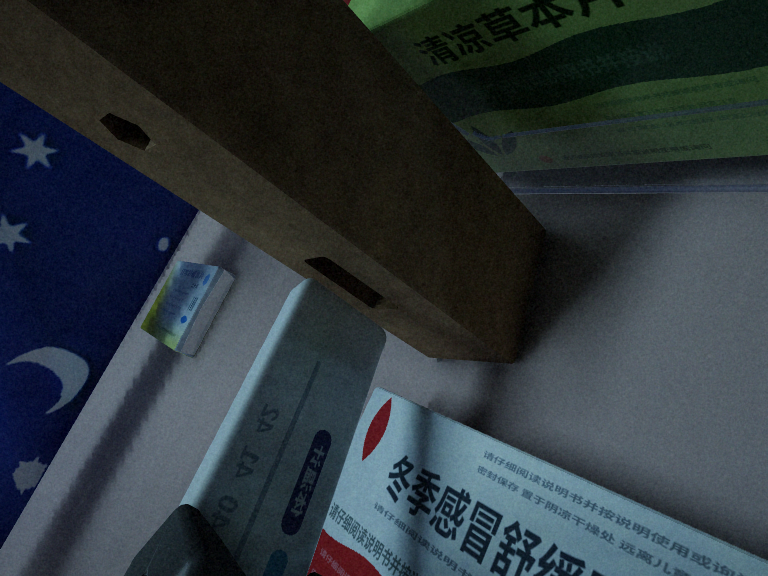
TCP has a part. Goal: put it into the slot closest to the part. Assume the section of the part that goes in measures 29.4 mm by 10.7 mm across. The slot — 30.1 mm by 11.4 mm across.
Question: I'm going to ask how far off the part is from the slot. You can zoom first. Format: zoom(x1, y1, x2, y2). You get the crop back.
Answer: zoom(120, 146, 550, 576)
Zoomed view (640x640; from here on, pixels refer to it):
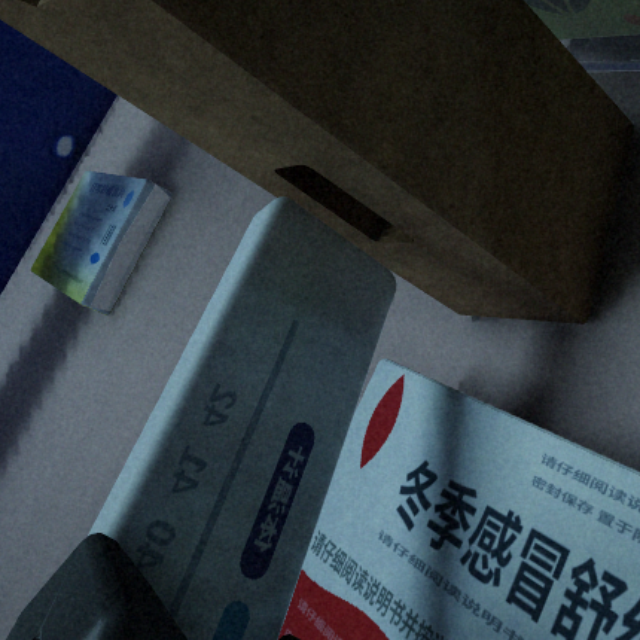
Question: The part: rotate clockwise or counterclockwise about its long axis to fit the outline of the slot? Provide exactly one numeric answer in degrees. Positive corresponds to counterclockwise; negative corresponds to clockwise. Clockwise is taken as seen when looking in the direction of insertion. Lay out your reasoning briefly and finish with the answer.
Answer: Across its leading end, its midline runs from [273, 199] to [384, 283]
Matched to the slot, that would run from [283, 194] to [374, 286]
So it's rolled about 12° counterclockwise
=> -12
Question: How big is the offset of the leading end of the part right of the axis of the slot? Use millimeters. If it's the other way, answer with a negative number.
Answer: -0.1
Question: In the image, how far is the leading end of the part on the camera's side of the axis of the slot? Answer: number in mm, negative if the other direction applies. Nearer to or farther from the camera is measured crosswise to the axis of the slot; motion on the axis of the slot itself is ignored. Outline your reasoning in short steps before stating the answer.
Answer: Leading end at [330, 242], slot at [344, 206]
Gap along the axis ≈ 6.2 mm
Pushed straight in, it lands at [341, 212]
Its miss has a component of 6.3 px away from the camera
Scale that way ≈ 1.75 px/mm
Offset = 6.3 / 1.75 = 3.6 mm
=> -3.6
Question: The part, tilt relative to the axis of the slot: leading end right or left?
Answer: right
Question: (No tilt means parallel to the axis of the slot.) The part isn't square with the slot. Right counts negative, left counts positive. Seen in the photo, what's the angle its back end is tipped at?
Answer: 2°
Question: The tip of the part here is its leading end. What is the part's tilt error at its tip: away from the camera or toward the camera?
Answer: The tip is off by 18° away from the camera.
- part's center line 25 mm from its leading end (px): [282, 356]
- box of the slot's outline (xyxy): [275, 165, 413, 242]
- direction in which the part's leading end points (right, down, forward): [0.27, -0.73, 0.62]
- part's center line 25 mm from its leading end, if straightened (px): [283, 371]
